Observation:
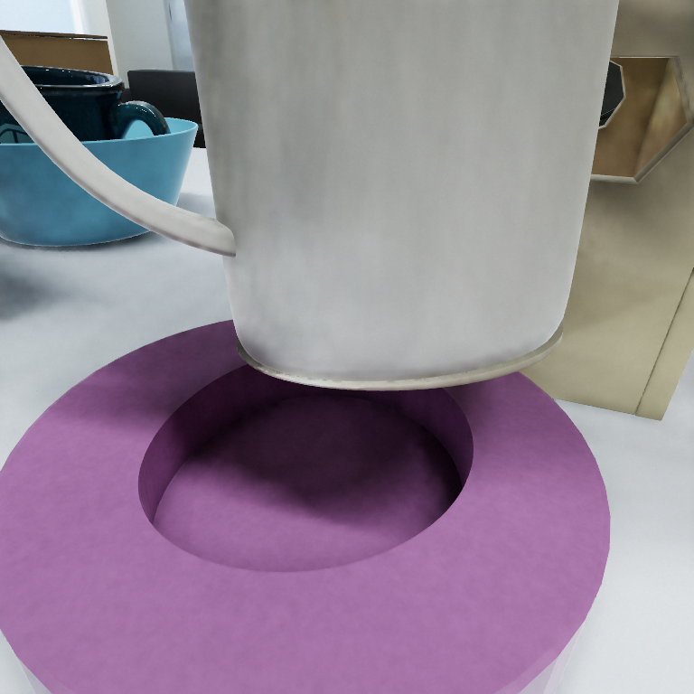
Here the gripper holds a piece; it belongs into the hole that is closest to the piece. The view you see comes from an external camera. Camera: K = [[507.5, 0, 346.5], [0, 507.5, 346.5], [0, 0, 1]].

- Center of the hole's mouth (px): (308, 430)
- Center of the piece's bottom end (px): (393, 325)
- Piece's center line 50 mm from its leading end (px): (395, 107)
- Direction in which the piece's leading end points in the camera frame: [0.02, 0.94, 0.33]
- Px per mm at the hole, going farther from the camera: 2.5
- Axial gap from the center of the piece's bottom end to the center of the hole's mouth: 26.3 mm
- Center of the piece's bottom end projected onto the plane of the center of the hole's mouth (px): (386, 409)
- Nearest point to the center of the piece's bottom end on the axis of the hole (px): (307, 341)

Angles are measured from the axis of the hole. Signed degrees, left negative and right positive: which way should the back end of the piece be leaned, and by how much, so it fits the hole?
+3°

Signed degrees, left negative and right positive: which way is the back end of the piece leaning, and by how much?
-3°

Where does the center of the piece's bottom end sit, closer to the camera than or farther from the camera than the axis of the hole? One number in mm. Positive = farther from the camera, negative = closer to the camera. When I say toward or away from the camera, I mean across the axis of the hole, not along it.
10.3

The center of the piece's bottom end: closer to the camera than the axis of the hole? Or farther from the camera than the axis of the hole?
Farther

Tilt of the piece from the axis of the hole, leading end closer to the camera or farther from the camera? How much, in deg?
Closer, 10°

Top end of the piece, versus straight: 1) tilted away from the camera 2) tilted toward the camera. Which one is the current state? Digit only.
1

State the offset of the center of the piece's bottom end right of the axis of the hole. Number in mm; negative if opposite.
20.8

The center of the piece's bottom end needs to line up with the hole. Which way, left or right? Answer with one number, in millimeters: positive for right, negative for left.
-20.8
